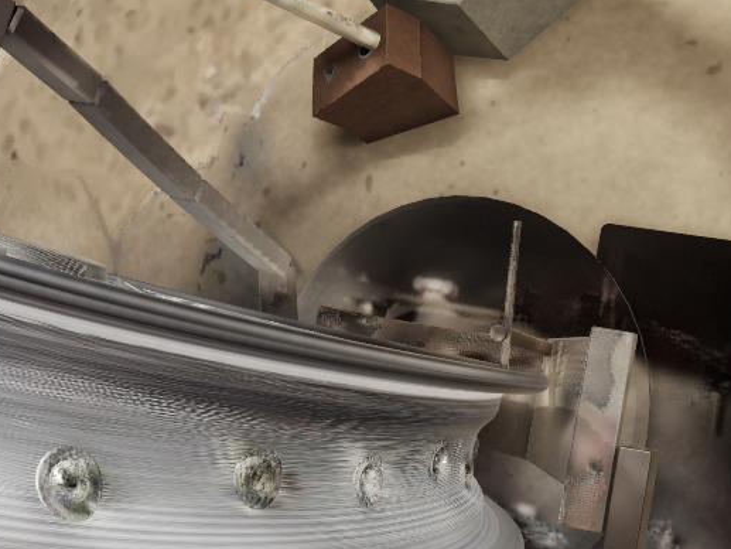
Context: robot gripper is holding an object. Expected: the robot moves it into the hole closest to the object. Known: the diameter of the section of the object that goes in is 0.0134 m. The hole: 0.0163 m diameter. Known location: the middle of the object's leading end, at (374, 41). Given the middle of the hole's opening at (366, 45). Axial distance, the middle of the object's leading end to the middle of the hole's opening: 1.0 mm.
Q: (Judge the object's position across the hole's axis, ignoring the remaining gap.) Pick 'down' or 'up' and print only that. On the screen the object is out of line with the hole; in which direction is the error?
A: up
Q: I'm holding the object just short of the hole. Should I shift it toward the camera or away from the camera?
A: I should shift it away from the camera.
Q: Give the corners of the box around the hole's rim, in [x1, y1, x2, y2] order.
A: [359, 34, 373, 56]
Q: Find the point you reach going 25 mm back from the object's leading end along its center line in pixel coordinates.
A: (347, 28)
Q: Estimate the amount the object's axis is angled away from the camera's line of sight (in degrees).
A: 58.6°
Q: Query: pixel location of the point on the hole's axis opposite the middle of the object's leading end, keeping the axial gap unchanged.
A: (365, 44)
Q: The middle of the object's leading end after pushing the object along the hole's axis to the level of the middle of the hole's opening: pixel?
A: (375, 42)
